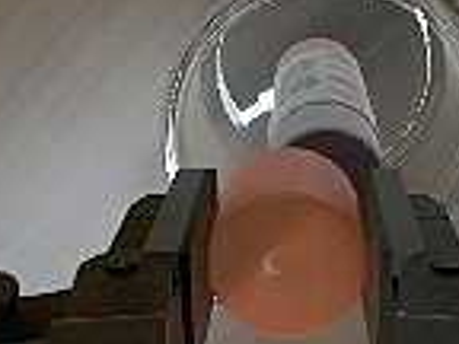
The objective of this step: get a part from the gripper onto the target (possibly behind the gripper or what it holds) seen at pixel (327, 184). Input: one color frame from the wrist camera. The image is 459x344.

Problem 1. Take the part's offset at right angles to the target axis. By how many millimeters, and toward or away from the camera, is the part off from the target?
1.8 mm away from the camera.
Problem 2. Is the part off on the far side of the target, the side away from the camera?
Yes
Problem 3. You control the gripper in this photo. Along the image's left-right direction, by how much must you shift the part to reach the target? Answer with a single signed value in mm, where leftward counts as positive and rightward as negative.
-7.8 mm
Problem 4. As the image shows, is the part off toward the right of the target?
No
